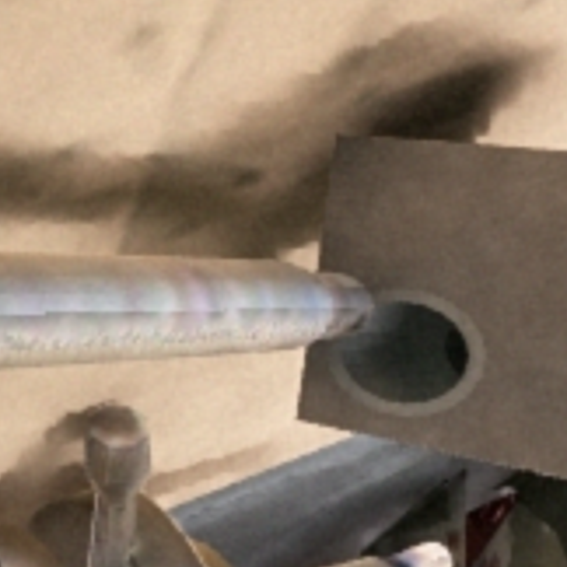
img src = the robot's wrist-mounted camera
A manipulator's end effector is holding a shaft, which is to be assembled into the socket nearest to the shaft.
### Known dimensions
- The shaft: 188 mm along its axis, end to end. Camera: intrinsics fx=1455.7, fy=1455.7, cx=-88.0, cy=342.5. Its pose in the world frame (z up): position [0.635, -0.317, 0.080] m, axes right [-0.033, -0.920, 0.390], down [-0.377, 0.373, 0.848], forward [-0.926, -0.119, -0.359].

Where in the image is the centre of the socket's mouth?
(402, 352)
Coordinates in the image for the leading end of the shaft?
(330, 304)
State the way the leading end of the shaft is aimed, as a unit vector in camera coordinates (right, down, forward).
[0.68, -0.03, 0.74]
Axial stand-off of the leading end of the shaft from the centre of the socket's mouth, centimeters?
0.36 cm
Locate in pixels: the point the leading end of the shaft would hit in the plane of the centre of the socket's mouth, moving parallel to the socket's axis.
(342, 305)
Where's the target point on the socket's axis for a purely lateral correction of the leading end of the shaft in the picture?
(390, 352)
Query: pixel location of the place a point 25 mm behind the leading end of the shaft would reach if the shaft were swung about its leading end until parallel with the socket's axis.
(236, 302)
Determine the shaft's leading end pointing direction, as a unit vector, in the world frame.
[-0.69, -0.72, -0.03]
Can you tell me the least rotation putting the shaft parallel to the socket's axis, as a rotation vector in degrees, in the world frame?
[-1, 1, 0]
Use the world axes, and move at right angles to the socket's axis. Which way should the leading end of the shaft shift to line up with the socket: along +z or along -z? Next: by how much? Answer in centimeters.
1.03 cm +z
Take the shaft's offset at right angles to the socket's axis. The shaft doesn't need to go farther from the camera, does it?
No, it doesn't.
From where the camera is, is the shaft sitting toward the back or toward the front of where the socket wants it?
back
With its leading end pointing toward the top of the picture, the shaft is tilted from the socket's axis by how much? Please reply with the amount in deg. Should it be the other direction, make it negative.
1
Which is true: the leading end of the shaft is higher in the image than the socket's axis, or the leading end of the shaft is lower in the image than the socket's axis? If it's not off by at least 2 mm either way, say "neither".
Higher
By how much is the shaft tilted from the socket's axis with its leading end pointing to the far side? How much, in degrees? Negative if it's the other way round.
1
